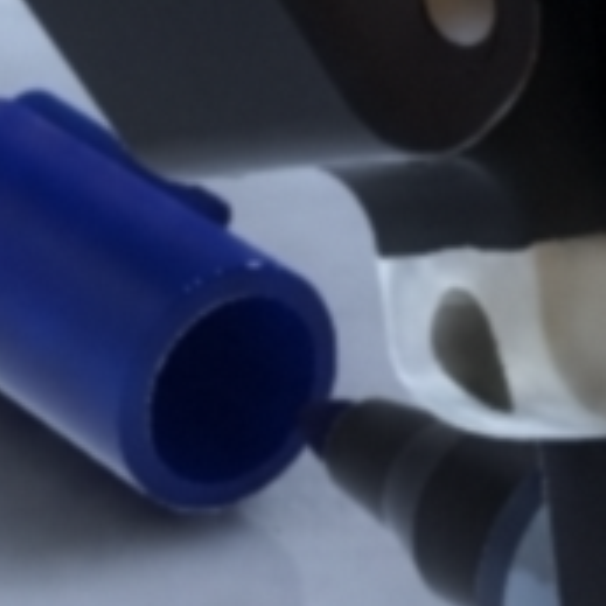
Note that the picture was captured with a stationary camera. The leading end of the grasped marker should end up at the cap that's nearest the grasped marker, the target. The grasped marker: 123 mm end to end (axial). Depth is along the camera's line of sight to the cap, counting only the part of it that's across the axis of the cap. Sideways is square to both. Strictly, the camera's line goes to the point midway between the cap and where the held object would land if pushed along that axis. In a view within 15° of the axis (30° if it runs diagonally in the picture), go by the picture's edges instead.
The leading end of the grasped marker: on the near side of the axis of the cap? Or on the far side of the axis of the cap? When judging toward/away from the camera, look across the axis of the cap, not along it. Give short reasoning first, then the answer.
Leading end at [304, 413], cap at [232, 390]
Gap along the axis ≈ 9.2 mm
Pushed straight in, it lands at [224, 360]
Its miss has a component of 22.5 px to the near side
Scale that way ≈ 10.99 px/mm
Offset = 22.5 / 10.99 = 2.0 mm
Final answer: Near side
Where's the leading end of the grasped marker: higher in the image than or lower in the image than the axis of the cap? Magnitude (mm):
Higher, 1.3 mm
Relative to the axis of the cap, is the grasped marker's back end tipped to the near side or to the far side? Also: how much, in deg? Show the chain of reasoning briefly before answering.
If it were straight, the grasped marker would be seen about 44° from end-on
It's seen about 41° from end-on
Its back end leans 44 - 41 = 3° to the near side, so its leading end points to the far side
Final answer: Near side, 3°
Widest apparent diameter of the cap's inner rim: 204 px
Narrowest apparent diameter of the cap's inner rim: 148 px
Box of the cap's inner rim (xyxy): [147, 294, 316, 484]
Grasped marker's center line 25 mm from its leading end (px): [533, 535]
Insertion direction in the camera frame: [-0.57, -0.40, 0.72]
